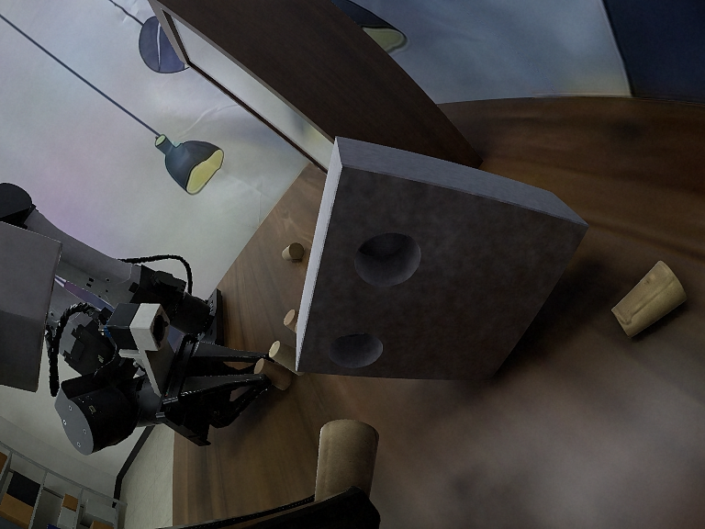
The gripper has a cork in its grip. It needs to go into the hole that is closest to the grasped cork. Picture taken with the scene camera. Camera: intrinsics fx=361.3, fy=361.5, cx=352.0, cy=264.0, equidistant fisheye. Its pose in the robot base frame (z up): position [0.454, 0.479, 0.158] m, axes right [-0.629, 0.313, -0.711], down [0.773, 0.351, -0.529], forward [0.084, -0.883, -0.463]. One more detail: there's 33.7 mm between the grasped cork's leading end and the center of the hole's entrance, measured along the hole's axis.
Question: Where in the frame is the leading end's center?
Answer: [349, 435]
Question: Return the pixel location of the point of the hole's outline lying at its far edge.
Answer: [357, 367]
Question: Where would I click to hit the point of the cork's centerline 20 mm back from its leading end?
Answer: [343, 483]
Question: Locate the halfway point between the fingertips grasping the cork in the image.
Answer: [345, 506]
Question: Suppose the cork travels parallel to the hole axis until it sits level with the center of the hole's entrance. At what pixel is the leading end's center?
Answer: [342, 363]
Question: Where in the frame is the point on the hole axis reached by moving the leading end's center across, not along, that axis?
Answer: [365, 424]
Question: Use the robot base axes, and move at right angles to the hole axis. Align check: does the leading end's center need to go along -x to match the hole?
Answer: yes
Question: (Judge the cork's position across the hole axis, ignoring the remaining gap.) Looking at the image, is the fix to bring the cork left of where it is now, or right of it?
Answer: The fix is to bring it right.
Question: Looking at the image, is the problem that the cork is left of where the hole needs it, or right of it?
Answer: It's left of it.
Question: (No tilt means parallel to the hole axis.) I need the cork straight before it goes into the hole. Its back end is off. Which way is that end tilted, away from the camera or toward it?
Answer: Toward the camera.
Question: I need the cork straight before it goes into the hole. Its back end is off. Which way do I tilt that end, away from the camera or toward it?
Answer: Away from the camera.
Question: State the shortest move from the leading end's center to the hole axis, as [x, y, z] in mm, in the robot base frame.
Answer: [-8.6, 3.0, 1.5]
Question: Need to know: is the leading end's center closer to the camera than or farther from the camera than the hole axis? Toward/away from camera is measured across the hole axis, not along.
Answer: farther
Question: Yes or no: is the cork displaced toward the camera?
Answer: No
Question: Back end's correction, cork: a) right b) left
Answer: a
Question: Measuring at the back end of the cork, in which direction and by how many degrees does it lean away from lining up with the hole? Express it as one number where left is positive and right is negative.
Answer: +10.2°
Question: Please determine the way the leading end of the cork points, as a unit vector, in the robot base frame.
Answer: [-0.38, -0.90, -0.19]
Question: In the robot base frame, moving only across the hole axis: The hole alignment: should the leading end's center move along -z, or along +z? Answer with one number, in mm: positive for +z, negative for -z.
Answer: 1.5
